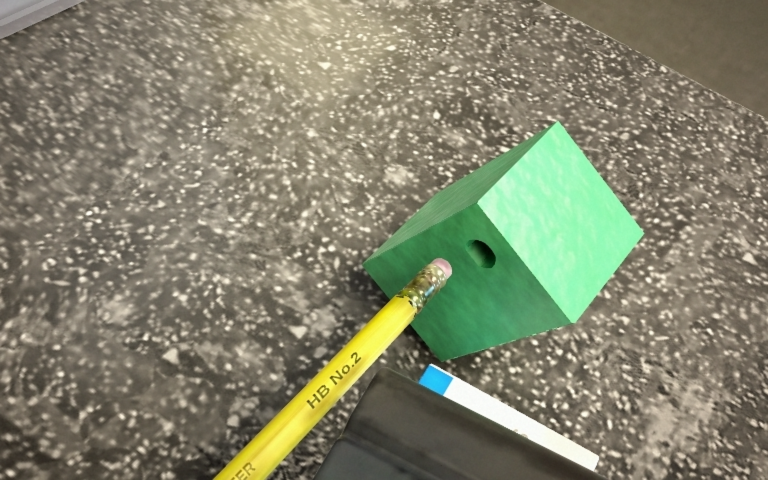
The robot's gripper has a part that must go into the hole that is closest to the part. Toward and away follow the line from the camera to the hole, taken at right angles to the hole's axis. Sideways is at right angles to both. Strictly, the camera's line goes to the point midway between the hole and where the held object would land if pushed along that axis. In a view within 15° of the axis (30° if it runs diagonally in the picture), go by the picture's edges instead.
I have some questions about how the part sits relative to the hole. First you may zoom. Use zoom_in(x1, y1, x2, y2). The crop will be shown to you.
zoom_in(340, 230, 500, 390)
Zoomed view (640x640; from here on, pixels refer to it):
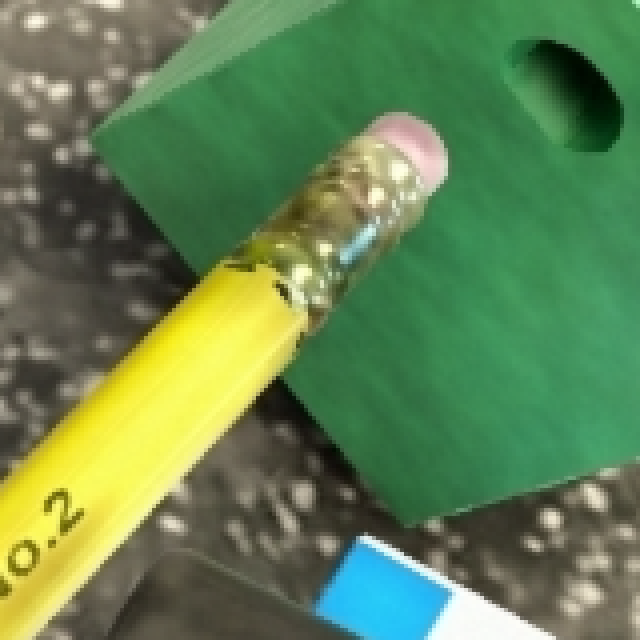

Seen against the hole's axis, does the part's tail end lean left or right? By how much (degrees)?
0°

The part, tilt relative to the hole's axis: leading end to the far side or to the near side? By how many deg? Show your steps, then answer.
If it were straight, the part would be seen about 55° from end-on
It's seen about 45° from end-on
Its tail end leans 55 - 45 = 10° to the near side, so its leading end points to the far side
=> far side, 10°

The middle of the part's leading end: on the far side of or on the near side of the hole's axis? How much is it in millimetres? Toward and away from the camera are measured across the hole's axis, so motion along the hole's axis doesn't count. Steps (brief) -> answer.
Leading end at (412, 147), hole at (562, 95)
Gap along the axis ≈ 7.2 mm
Pushed straight in, it lands at (471, 85)
Its miss has a component of 54.3 px to the far side
Scale that way ≈ 8.78 px/mm
Offset = 54.3 / 8.78 = 6.2 mm
=> far side, 6.2 mm
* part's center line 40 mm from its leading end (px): (84, 488)
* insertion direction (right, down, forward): [0.61, -0.57, 0.55]
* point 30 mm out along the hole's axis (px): (301, 374)
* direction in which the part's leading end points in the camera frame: [0.54, -0.49, 0.68]
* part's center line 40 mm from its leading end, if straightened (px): (43, 530)
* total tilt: 10°
